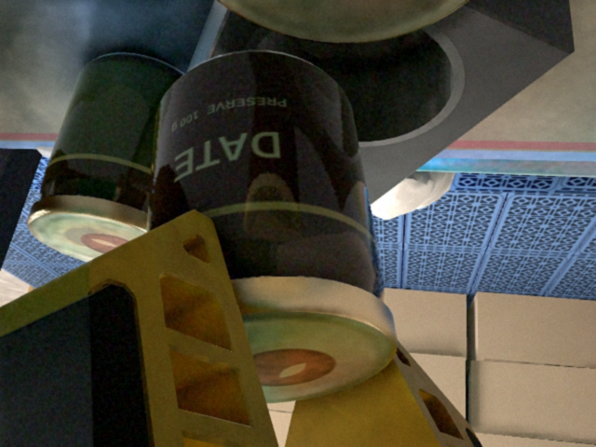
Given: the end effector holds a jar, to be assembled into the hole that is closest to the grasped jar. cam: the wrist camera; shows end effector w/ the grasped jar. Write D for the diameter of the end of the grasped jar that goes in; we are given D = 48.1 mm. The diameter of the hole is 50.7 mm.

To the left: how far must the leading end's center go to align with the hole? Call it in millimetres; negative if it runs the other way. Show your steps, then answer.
Leading end at [255, 120], hole at [349, 85]
Gap along the axis ≈ 11.9 mm
Pushed straight in, it lands at [262, 82]
Its miss has a component of 86.9 px to the left
Scale that way ≈ 3.92 px/mm
Offset = 86.9 / 3.92 = 22.2 mm
Answer: -22.2

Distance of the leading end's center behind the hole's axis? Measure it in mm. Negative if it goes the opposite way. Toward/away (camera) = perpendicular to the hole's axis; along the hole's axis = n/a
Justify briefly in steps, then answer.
Leading end at [255, 120], hole at [349, 85]
Gap along the axis ≈ 11.9 mm
Pushed straight in, it lands at [262, 82]
Its miss has a component of 9.4 px away from the viewer
Scale that way ≈ 2.5 px/mm
Offset = 9.4 / 2.5 = 3.8 mm
Answer: 3.8

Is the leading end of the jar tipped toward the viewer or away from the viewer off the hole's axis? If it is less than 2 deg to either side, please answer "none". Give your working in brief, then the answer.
If it were straight, the jar would be seen about 56° from end-on
It's seen about 46° from end-on
Its tail end leans 56 - 46 = 10° toward the viewer, so its leading end points away from the viewer
Answer: Away

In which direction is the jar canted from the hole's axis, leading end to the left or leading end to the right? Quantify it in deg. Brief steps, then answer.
Leading end at [255, 120]
50 mm back along its center line: [265, 301]
If it were straight, that would be at [220, 314]
The difference has a component of 44.5 px to the right
At about 4.85 px/mm, that's 44.5 / 4.85 = 9.2 mm
Its tail end leans asin(9.2 / 50) = 11° that way, so its leading end points to the left
Answer: 11 deg left
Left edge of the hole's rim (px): [249, 71]
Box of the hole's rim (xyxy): [250, 9, 453, 141]
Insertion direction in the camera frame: [0.12, -0.90, 0.42]
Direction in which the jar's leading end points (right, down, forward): [-0.08, -0.82, 0.56]
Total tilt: 15 deg
